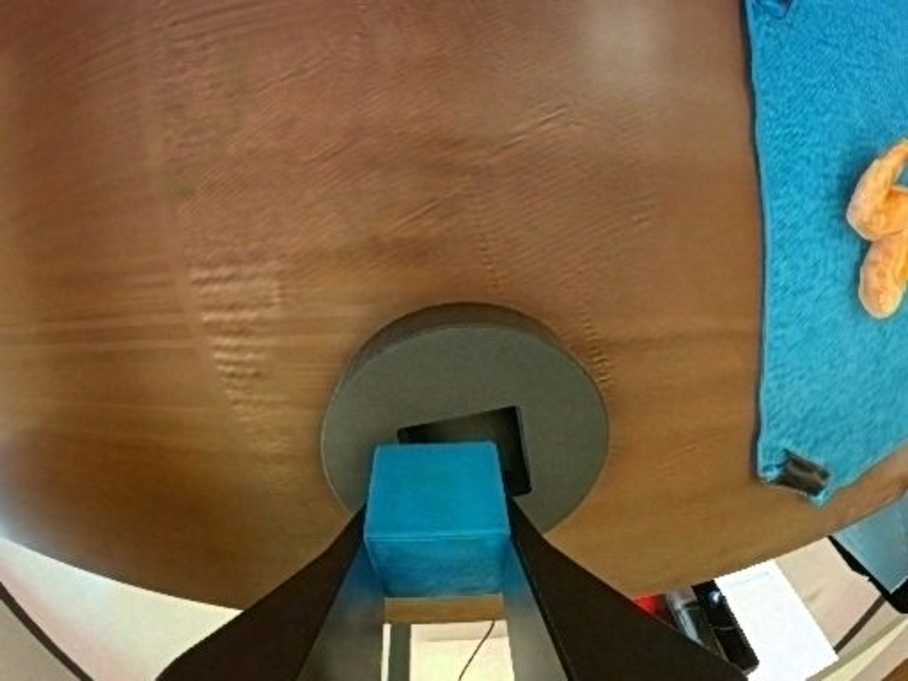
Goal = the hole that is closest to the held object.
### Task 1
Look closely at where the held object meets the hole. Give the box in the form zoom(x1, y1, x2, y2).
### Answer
zoom(290, 331, 640, 681)
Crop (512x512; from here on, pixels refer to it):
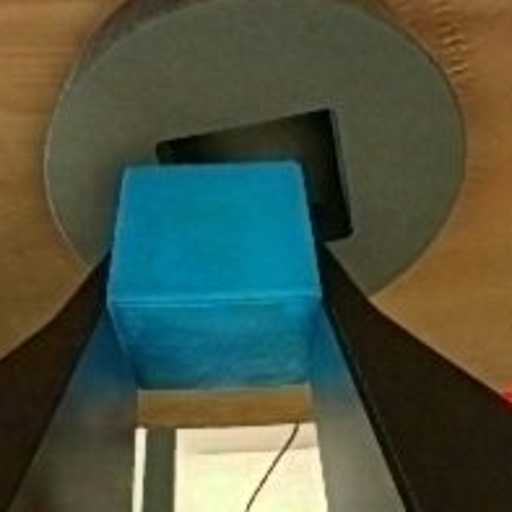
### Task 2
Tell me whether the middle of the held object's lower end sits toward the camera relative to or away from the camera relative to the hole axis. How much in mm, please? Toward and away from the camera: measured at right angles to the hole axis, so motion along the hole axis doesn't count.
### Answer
Toward, 2 mm
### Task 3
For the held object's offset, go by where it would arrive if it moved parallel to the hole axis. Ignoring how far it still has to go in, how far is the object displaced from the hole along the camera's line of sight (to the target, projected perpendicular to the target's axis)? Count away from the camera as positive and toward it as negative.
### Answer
-2 mm
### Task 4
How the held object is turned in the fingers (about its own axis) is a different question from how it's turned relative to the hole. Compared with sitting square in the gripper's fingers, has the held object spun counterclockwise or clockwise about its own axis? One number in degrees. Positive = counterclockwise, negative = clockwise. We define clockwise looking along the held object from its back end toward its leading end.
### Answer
-1
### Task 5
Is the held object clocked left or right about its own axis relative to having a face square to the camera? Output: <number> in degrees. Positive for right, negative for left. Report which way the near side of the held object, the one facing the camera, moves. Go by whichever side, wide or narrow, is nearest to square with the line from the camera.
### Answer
-2
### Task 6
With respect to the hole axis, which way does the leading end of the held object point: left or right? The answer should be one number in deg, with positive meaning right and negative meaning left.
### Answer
1
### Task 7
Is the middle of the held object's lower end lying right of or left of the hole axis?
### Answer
Left
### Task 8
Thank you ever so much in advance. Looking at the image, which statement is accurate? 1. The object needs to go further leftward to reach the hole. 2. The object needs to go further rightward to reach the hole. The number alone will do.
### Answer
2
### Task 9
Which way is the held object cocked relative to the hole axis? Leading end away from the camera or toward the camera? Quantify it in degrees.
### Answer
Toward, 7°
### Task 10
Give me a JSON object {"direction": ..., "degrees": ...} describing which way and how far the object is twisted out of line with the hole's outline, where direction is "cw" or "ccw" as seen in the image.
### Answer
{"direction": "cw", "degrees": 10}
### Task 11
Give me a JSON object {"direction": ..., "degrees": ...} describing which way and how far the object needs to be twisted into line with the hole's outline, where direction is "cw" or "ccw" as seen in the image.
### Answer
{"direction": "ccw", "degrees": 10}
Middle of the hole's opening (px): [260, 194]
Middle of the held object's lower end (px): [215, 217]
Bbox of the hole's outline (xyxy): [152, 106, 354, 267]
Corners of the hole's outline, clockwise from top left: [152, 143], [335, 106], [354, 236], [194, 267]
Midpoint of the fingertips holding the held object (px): [225, 266]
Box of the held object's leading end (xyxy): [123, 156, 301, 266]
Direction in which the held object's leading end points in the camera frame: [-0.04, -0.48, 0.88]
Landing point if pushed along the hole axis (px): [215, 188]
